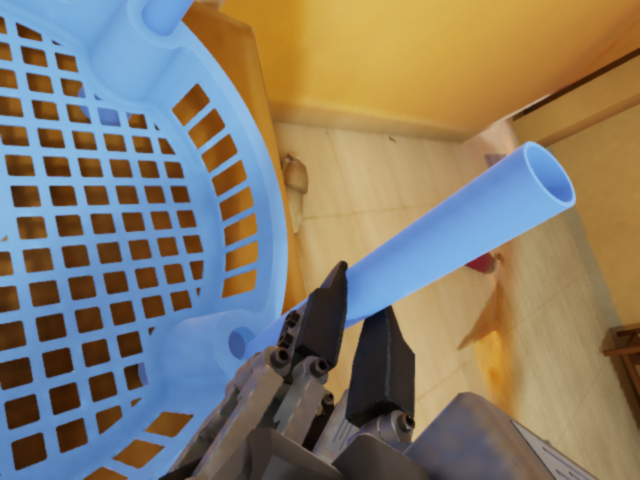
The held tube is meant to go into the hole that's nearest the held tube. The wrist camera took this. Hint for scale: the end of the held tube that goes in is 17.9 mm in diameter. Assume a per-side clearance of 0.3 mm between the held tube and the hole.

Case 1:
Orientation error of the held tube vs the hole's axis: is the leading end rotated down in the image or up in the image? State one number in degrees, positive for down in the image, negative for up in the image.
9
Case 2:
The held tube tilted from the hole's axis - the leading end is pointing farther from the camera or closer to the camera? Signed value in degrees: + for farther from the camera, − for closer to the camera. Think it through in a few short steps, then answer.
Leading end at x=258, y=354
50 mm back along its center line: x=302, y=327
If it were straight, that would be at x=316, y=339
The difference has a component of 8.6 px closer to the camera
At about 1.52 px/mm, that's 8.6 / 1.52 = 5.7 mm
Its back end leans asin(5.7 / 50) = 7° that way, so its leading end points farther from the camera
Answer: 7
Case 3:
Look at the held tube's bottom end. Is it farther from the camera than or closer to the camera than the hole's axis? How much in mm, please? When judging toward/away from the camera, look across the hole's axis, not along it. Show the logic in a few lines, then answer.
Leading end at x=258, y=354, hole at x=243, y=343
Gap along the axis ≈ 2.9 mm
Pushed straight in, it lands at x=255, y=355
Its miss has a component of 9.7 px farther from the camera
Scale that way ≈ 1.48 px/mm
Offset = 9.7 / 1.48 = 6.6 mm
Answer: 6.6 mm farther
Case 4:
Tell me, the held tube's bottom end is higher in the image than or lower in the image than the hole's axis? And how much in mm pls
8.7 mm lower
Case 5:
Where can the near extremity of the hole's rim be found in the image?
x=228, y=347
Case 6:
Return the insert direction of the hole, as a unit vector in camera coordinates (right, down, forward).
[-0.66, 0.32, 0.68]
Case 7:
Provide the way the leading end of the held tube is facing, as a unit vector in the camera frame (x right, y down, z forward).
[-0.53, 0.45, 0.72]
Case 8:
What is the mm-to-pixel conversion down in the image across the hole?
1.8
